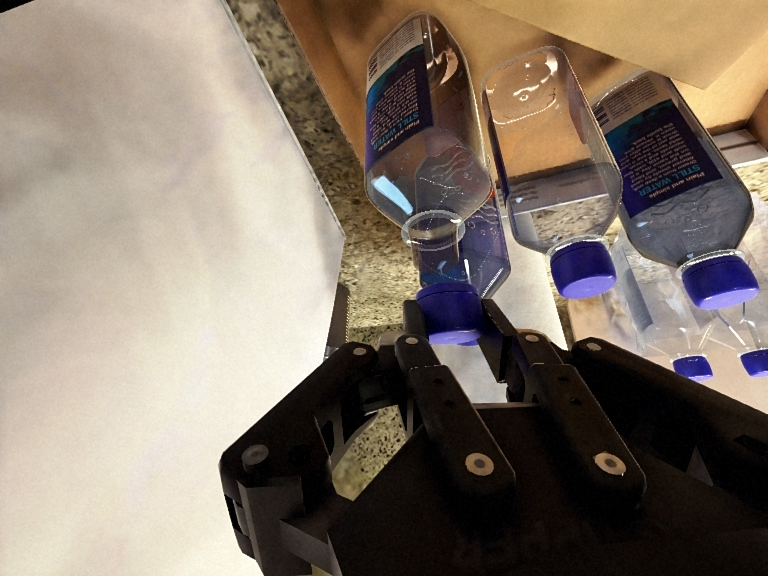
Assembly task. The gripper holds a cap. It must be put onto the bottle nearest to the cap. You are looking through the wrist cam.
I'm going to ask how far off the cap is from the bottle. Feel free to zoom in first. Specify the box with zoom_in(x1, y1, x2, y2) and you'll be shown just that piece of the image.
zoom_in(340, 230, 500, 390)
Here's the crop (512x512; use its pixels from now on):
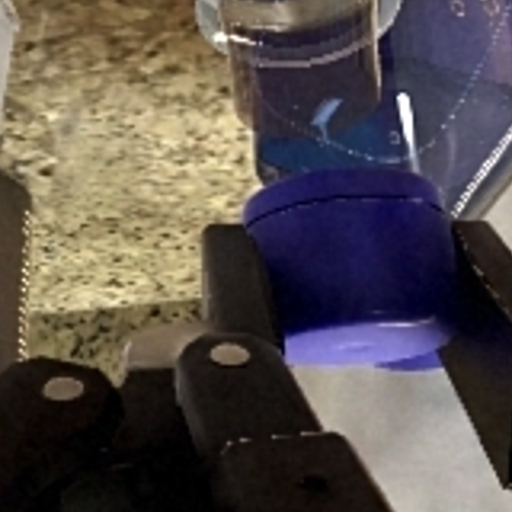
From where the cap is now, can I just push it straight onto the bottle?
No. Tilt the cap's back end 8 degrees nearer to the camera, pivoting on its leading end. Move the cap 3 mm to the left. Then slide it straight on.
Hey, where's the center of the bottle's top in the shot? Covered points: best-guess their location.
[306, 102]
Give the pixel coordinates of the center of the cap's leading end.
[339, 201]
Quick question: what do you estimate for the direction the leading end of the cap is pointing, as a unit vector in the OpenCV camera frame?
[-0.03, -0.93, 0.36]
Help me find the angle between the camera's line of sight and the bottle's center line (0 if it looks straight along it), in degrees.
57
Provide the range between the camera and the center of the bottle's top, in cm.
17.8 cm
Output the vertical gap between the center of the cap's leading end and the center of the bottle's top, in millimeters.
18
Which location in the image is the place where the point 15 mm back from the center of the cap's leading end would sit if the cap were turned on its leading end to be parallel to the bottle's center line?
[349, 295]
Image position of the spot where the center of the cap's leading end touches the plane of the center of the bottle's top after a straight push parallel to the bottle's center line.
[328, 99]
